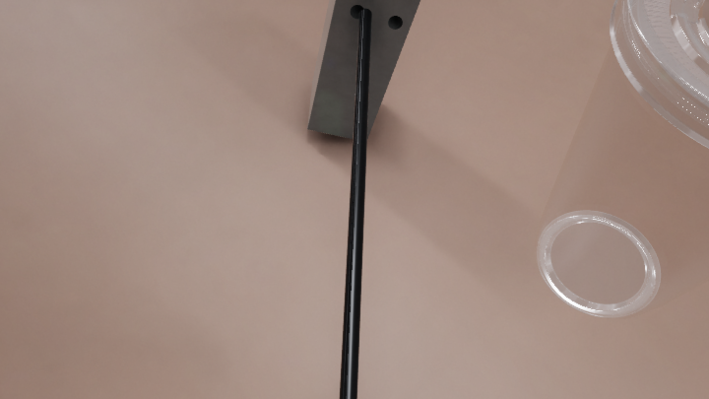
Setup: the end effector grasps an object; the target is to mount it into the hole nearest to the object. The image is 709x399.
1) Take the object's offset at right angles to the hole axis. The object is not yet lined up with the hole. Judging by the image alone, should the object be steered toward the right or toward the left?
Toward the left
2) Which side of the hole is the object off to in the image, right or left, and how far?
Right, 3.7 mm
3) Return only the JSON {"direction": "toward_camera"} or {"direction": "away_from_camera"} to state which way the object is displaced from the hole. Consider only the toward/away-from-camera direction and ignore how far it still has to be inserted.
{"direction": "toward_camera"}
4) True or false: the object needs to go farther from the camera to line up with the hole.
True
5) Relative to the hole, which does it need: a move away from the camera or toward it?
away
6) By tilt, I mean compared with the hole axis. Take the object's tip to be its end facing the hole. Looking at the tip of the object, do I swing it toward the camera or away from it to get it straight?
Away
